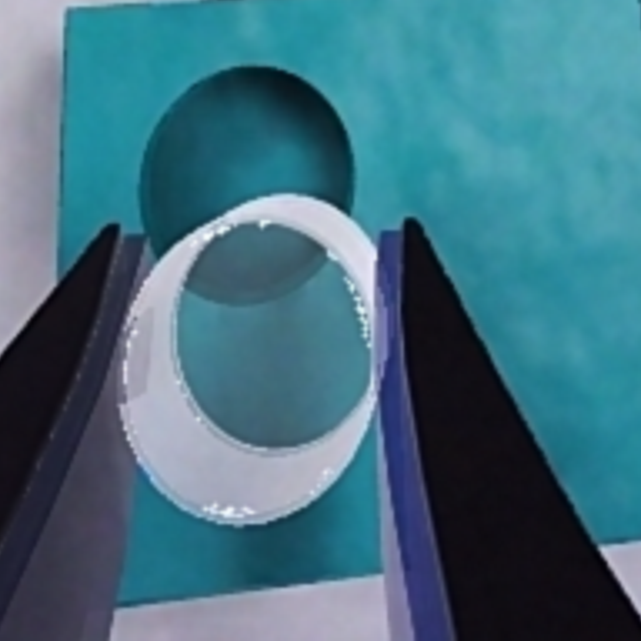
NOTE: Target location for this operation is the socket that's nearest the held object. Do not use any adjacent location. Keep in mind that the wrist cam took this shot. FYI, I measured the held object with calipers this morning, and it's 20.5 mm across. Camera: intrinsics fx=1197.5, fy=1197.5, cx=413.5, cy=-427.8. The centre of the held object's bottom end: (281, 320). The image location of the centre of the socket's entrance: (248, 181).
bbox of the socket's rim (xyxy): [138, 65, 355, 306]
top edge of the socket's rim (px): (253, 65)
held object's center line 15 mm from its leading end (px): (263, 344)
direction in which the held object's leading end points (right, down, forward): [0.00, 0.44, 0.90]
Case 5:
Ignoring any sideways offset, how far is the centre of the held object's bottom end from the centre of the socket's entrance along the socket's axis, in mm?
Unclear when looking along the axis: roughly 1 to 16 mm. A side view would help.
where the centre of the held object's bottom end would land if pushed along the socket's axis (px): (282, 304)
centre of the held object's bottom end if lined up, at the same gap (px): (245, 189)
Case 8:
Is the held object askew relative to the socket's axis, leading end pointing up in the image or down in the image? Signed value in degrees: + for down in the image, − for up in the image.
3
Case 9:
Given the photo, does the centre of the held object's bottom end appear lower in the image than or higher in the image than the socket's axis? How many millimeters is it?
10.8 mm lower
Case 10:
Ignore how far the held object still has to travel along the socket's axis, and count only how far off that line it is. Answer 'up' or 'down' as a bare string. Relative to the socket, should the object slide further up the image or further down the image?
up
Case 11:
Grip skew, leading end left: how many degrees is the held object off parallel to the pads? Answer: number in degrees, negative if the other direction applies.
0
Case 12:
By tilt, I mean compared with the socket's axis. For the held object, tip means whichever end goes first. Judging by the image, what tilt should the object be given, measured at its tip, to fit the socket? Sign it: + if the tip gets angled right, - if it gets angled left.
-5°
